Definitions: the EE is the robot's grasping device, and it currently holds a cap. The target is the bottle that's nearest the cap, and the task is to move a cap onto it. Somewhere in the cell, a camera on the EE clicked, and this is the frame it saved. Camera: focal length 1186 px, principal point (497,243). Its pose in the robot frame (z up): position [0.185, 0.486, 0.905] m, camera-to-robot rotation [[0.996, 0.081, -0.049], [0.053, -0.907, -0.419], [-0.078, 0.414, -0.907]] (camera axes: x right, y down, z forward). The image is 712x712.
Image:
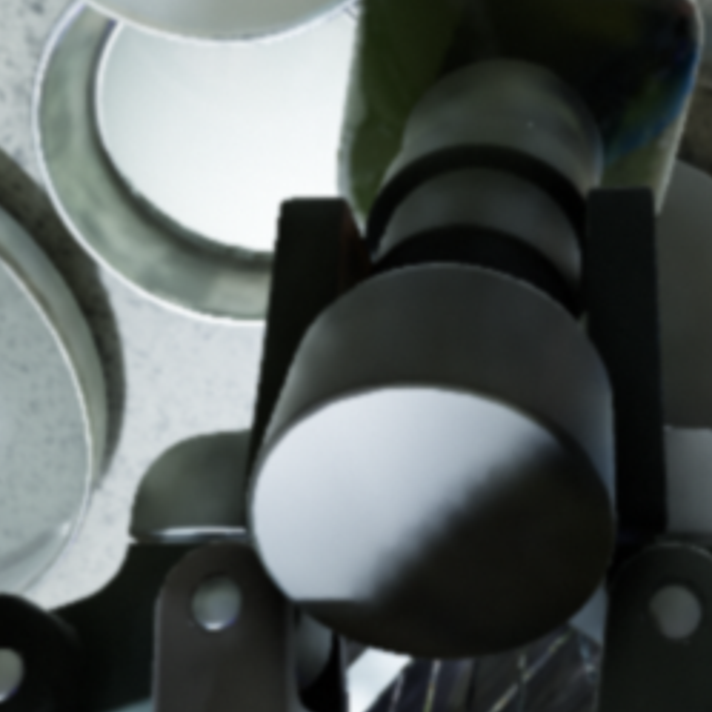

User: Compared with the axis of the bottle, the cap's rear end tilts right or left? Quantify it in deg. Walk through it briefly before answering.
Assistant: Leading end at (452,394)
10 mm back along its center line: (440,462)
If it were straight, that would be at (439,454)
The difference has a component of 2.8 px right
At about 11.41 px/mm, that's 2.8 / 11.41 = 0.2 mm
Its rear end leans asin(0.2 / 10) = 1° that way, so its leading end points left
Answer: Right, 1°
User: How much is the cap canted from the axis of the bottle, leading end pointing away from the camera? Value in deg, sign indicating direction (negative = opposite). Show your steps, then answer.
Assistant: If it were straight, the cap would be seen about 32° from end-on
It's seen about 37° from end-on
Its rear end leans 37 - 32 = 5° farther from the camera, so its leading end points closer to the camera
Answer: -5
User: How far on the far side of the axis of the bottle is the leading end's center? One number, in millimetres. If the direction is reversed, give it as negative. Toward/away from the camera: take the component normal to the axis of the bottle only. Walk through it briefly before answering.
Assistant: Leading end at (452,394), bottle at (467,326)
Gap along the axis ≈ 19.7 mm
Pushed straight on, it lands at (472,299)
Its miss has a component of 27.6 px closer to the camera
Scale that way ≈ 7.95 px/mm
Offset = 27.6 / 7.95 = 3.5 mm
Answer: -3.5
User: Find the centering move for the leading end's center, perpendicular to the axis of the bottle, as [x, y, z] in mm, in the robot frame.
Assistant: [-0.5, -3.4, 0.0]
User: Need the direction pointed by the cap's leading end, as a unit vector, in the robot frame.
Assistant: [-0.01, 0.08, -1.00]
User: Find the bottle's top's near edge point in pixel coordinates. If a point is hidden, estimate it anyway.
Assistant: (488,226)
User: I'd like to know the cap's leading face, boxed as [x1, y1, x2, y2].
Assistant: [297, 258, 609, 513]
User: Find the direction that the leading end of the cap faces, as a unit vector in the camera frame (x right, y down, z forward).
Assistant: [0.07, -0.49, 0.87]
